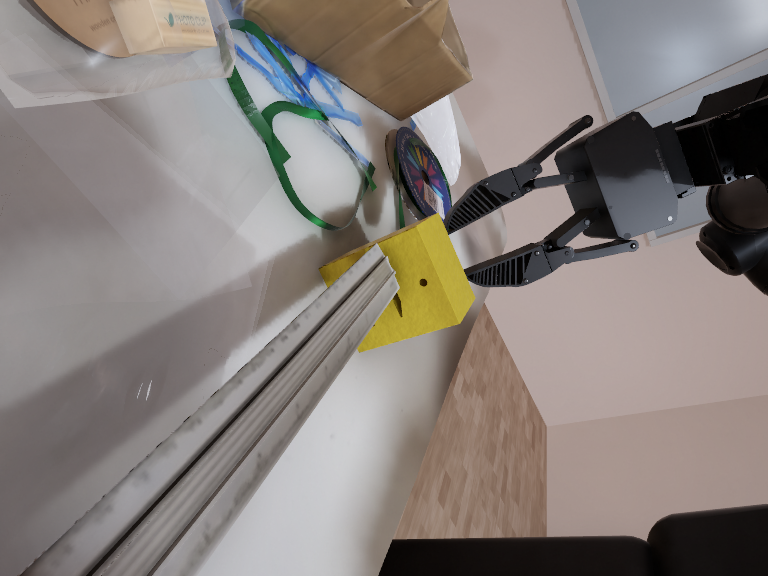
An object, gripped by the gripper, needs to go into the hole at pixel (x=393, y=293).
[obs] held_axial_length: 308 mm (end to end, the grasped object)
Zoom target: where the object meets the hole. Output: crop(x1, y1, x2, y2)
crop(230, 140, 460, 370)
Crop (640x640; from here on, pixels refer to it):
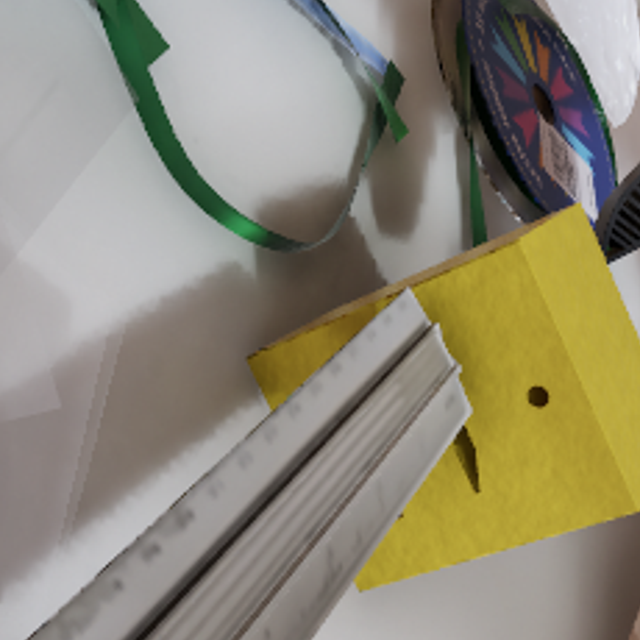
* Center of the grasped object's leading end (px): (443, 348)
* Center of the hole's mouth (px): (454, 426)
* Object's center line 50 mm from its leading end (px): (364, 440)
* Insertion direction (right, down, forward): [0.39, -0.32, 0.86]
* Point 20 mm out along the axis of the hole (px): (420, 457)
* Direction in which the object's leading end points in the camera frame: [0.30, -0.39, 0.87]
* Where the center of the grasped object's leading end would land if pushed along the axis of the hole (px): (453, 342)
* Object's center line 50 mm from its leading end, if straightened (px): (341, 423)
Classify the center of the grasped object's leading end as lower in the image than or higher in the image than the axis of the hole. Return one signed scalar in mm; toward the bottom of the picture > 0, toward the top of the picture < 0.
-20.4
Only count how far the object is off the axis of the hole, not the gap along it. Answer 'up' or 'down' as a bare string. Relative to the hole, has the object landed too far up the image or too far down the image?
up
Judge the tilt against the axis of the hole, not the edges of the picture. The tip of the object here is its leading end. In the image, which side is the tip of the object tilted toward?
Left
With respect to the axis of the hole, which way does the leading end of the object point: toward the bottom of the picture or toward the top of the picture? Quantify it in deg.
Up, 3 deg
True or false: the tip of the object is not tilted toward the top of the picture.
False
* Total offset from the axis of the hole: 20.4 mm
